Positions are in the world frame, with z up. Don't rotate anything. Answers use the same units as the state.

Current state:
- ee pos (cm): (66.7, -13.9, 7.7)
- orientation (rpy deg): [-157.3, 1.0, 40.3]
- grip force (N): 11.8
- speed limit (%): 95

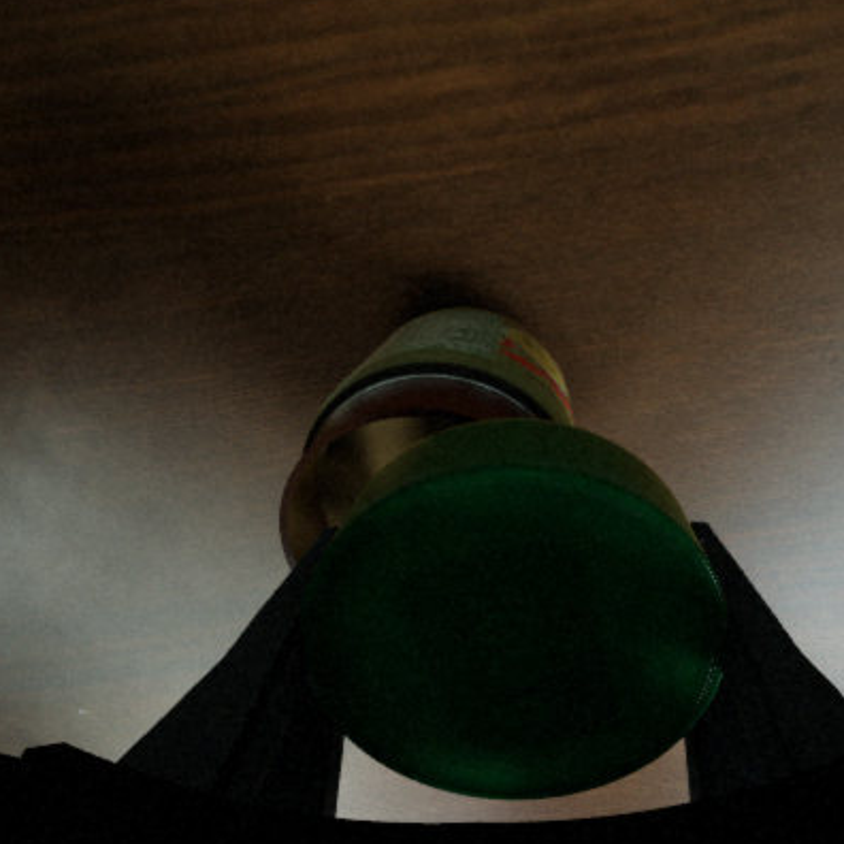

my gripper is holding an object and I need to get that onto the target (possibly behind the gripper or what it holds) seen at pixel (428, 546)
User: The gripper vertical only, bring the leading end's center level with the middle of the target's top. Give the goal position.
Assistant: (66.7, -13.9, 6.6)
